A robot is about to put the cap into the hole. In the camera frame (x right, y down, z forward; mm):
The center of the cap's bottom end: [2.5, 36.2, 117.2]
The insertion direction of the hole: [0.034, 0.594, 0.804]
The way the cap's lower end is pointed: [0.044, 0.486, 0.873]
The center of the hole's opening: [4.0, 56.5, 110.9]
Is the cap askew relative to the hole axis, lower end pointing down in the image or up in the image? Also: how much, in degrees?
7° up
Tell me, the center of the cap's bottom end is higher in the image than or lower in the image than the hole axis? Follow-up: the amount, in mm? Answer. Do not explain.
20.1 mm higher
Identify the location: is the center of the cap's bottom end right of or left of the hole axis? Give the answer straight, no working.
left
